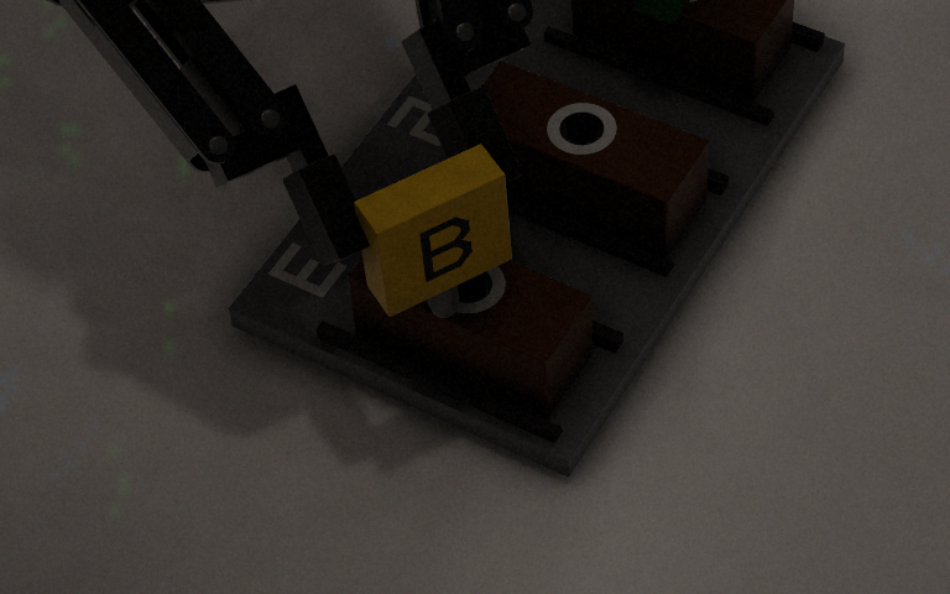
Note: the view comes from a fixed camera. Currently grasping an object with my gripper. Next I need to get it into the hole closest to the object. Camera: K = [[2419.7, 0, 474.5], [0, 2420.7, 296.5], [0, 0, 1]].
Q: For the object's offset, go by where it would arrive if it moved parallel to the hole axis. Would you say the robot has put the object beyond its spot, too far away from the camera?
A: No
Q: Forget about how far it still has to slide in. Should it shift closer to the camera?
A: No
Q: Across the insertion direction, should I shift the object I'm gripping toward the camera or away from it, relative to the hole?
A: I should shift it away from the camera.
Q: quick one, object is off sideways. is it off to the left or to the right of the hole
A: to the left
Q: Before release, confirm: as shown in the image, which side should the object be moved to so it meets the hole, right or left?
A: Right
